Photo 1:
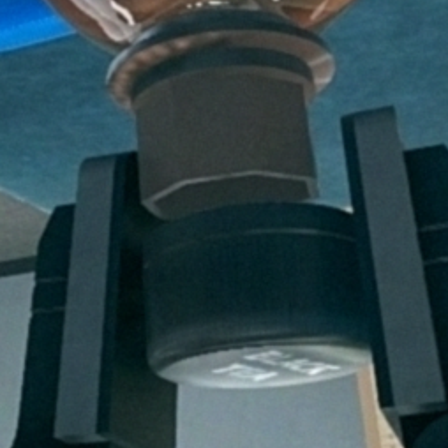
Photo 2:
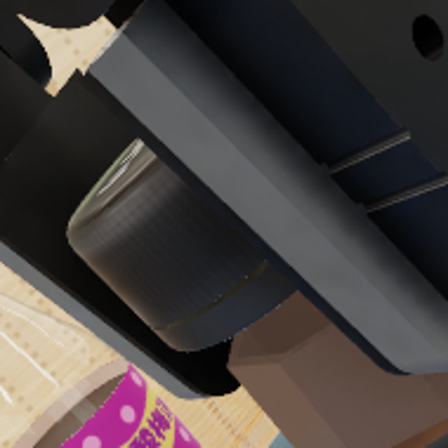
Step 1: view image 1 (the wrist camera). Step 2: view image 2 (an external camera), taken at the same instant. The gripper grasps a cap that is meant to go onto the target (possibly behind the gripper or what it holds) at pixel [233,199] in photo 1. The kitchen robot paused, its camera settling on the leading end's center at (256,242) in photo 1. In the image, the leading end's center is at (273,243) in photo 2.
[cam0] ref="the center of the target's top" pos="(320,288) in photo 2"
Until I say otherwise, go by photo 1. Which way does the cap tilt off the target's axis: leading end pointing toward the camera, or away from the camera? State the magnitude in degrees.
6 degrees away
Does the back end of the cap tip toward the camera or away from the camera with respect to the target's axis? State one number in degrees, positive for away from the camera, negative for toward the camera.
-6
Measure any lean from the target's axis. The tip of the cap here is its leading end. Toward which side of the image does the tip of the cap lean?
Right
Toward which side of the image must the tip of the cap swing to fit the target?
Left
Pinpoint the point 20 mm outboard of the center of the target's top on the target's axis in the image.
(248,351)
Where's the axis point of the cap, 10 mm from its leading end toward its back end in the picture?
(262,317)
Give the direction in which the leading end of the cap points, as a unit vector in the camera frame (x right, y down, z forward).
[-0.05, -0.90, 0.44]
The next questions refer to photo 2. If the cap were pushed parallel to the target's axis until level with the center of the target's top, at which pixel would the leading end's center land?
(308,289)
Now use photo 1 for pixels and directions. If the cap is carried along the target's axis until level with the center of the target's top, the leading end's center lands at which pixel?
(251,197)
